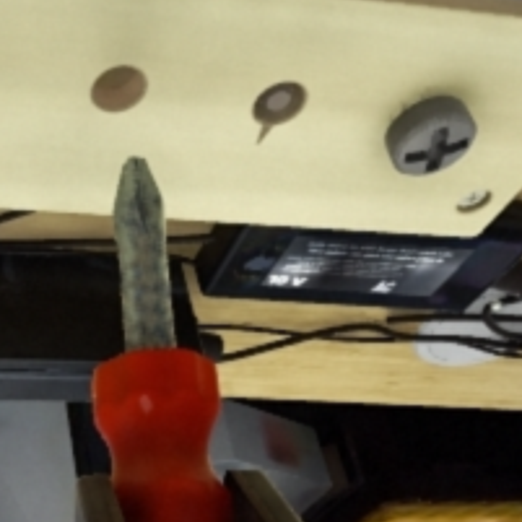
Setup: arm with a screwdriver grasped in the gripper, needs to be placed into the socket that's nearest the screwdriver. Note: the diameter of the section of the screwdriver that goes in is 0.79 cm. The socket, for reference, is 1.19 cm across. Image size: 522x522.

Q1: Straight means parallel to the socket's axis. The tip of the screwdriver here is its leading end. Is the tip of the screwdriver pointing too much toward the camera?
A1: Yes
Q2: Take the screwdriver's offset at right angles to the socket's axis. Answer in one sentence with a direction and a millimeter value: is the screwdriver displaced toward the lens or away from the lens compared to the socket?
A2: It is displaced 3.6 mm away from the lens.
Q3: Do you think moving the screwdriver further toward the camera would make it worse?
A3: No
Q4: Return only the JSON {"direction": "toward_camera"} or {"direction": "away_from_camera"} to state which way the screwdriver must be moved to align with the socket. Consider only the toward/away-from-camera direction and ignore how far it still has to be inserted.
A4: {"direction": "toward_camera"}
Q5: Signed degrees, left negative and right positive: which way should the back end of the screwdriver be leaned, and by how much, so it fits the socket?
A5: +6.7°
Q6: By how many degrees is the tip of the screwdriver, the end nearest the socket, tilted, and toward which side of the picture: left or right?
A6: 6.7° to the right
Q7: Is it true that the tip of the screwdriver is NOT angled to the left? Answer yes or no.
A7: yes
